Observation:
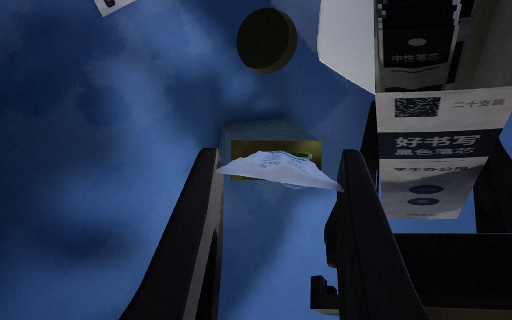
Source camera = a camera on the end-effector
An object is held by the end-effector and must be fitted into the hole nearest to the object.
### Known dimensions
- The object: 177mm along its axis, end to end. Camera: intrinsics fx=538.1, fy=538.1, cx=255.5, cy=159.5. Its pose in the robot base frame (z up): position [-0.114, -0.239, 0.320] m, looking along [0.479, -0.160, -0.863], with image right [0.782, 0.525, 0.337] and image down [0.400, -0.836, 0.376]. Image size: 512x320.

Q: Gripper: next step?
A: It's lined up and straight, so guide it straight in.
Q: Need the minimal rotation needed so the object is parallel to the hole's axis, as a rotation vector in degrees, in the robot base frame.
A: [0, 1, 0]
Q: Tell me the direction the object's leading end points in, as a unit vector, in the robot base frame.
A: [0.51, -0.10, -0.86]
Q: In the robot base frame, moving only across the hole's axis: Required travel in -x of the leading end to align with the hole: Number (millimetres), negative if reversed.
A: -1
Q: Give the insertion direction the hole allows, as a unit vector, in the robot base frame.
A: [0.50, -0.11, -0.86]
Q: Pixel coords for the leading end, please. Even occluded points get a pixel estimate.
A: (284, 154)
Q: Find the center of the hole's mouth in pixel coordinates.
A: (284, 154)
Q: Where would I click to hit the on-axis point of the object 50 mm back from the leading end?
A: (283, 158)
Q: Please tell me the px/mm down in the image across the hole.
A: 1.8
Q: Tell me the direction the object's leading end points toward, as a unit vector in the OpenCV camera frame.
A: [0.06, -0.04, 1.00]
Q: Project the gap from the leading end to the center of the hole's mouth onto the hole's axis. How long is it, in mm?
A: Can't tell exactly from nearly end-on: probably 13 to 44 mm. A look from the side would settle it.
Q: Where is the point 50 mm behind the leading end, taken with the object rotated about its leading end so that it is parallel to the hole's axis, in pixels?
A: (285, 157)
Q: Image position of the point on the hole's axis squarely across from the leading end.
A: (285, 155)
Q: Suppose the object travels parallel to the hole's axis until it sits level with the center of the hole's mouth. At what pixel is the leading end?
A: (283, 153)
